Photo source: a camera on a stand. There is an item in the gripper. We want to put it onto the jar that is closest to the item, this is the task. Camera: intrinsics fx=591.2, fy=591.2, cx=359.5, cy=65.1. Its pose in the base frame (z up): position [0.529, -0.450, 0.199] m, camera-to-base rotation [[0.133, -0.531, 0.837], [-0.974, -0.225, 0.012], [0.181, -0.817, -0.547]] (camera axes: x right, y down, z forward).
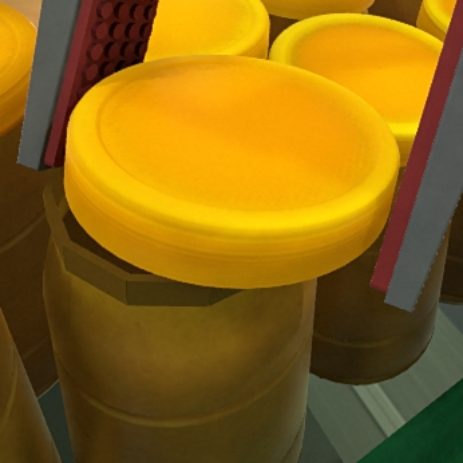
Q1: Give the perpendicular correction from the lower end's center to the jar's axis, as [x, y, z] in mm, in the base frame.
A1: [4.9, 11.5, 0.0]
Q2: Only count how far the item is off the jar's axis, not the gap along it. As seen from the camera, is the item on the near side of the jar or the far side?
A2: near
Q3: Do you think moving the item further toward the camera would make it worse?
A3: Yes
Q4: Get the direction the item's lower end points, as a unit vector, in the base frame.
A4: [-0.17, 0.01, -0.99]
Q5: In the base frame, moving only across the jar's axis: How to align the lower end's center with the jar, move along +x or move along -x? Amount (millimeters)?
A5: +x, 4.9 mm
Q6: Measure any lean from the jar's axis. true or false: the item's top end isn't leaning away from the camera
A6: false
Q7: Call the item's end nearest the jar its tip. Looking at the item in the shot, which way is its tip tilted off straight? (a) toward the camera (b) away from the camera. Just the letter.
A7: a
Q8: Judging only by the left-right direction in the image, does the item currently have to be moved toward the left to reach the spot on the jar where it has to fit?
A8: Yes
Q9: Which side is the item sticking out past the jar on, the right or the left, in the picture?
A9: right
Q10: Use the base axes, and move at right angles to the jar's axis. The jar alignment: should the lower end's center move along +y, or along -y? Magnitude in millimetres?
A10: +y, 11.5 mm
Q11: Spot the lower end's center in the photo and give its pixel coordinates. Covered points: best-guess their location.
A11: (238, 168)
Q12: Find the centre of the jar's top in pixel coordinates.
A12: (187, 173)
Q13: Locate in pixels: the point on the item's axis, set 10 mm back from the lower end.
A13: (245, 123)
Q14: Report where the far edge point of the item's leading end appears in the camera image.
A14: (236, 93)
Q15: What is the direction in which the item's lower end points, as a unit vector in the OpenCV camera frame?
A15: [-0.21, 0.89, 0.40]
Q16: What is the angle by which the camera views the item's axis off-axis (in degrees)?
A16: 55°
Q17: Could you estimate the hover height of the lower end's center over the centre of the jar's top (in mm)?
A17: 9.6 mm
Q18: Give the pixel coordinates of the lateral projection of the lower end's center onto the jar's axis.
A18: (188, 138)
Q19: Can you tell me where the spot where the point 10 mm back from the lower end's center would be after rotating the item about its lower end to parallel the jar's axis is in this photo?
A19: (242, 128)
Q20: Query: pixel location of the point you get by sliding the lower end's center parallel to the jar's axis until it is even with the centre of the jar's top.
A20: (235, 203)
